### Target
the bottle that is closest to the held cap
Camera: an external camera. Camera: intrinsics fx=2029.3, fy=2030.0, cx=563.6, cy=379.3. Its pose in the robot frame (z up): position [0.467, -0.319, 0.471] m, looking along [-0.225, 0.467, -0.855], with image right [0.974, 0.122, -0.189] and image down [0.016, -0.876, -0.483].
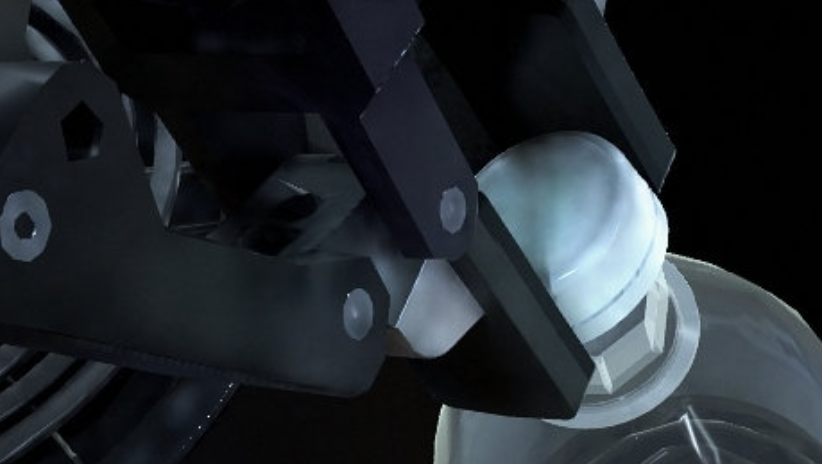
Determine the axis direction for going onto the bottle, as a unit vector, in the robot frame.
[0.00, 0.00, -1.00]
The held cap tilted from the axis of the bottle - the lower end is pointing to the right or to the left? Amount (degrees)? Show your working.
Lower end at (572, 265)
10 mm back along its center line: (536, 217)
If it were straight, that would be at (557, 222)
The difference has a component of 18.0 px to the left
At about 8.0 px/mm, that's 18.0 / 8.0 = 2.2 mm
Its tail end leans asin(2.2 / 10) = 13° that way, so its lower end points to the right
Answer: 13 degrees right
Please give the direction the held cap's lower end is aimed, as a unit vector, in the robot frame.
[0.29, -0.11, -0.95]
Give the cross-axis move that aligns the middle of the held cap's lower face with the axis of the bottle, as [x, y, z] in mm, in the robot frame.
[-0.3, -1.1, 0.0]
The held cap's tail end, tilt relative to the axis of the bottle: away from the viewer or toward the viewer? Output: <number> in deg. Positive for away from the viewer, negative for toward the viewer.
13
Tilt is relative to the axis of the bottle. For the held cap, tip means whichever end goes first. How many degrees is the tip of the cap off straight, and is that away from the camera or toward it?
13°, toward the camera
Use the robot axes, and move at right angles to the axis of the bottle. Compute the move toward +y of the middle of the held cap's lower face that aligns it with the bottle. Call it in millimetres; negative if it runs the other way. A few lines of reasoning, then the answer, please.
Move to the right ≈ -0.7 mm, along [0.92, 0.40, 0.00]
Move away from the viewer ≈ -0.9 mm, along [-0.40, 0.92, 0.00]
y: -0.7 × 0.4 + -0.9 × 0.92 = -1.1 mm
Answer: -1.1
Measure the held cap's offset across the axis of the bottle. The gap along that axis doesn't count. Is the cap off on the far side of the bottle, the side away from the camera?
Yes
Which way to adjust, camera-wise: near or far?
Near.
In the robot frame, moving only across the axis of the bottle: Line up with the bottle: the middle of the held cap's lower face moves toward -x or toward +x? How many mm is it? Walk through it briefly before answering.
Move to the right ≈ -0.7 mm, along [0.92, 0.40, 0.00]
Move away from the viewer ≈ -0.9 mm, along [-0.40, 0.92, 0.00]
x: -0.7 × 0.92 + -0.9 × -0.4 = -0.3 mm
Answer: 0.3 mm -x
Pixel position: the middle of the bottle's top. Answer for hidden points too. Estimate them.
(576, 293)
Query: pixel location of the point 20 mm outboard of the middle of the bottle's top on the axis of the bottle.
(546, 208)
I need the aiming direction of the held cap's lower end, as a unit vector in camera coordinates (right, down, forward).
[0.45, 0.56, 0.70]
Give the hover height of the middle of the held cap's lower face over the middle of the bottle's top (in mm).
5.2
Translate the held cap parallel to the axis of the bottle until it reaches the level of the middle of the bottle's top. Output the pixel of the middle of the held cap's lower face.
(579, 286)
